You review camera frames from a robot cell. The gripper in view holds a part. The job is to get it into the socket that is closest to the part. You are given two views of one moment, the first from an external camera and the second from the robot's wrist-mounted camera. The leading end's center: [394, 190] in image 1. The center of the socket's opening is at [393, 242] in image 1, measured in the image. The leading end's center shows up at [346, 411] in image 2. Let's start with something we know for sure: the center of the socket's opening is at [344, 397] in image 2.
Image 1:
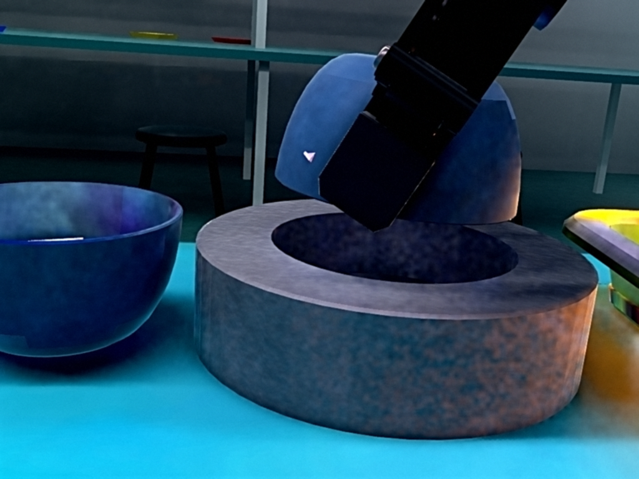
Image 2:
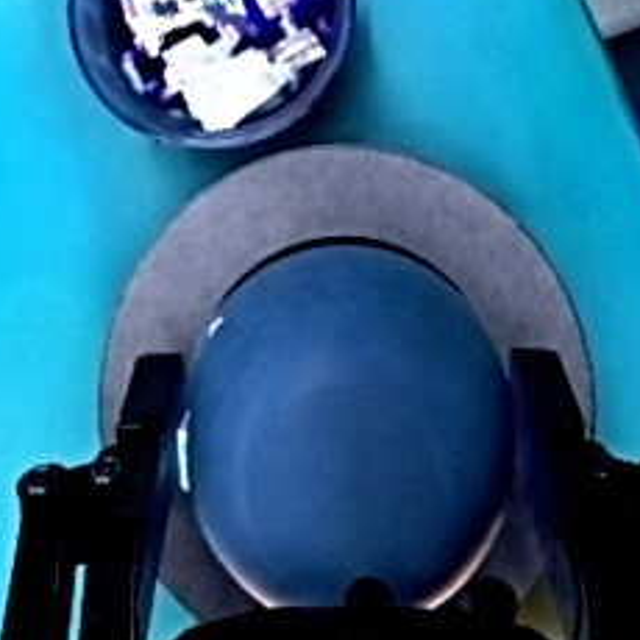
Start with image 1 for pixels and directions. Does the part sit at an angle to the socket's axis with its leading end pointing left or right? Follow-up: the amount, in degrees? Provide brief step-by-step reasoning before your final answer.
Leading end at [394, 190]
10 mm back along its center line: [400, 152]
If it were straight, that would be at [398, 152]
The difference has a component of 2.9 px right
At about 3.97 px/mm, that's 2.9 / 3.97 = 0.7 mm
Its back end leans asin(0.7 / 10) = 4° that way, so its leading end points left
=> 4° left
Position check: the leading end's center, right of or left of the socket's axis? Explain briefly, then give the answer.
Leading end at [394, 190], socket at [393, 242]
Gap along the axis ≈ 13.7 mm
Pushed straight in, it lands at [389, 241]
Its miss has a component of 4.1 px left
Scale that way ≈ 3.84 px/mm
Offset = 4.1 / 3.84 = 1.1 mm
=> Left
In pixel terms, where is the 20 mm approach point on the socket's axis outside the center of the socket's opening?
[400, 167]
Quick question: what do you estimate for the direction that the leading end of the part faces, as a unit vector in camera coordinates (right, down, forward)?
[-0.14, 0.95, 0.27]
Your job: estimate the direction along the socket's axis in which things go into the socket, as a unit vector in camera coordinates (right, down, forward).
[-0.07, 0.96, 0.27]
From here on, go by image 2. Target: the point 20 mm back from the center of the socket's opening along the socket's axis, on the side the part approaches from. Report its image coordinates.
[346, 428]
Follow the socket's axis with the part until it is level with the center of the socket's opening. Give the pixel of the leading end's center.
[345, 392]
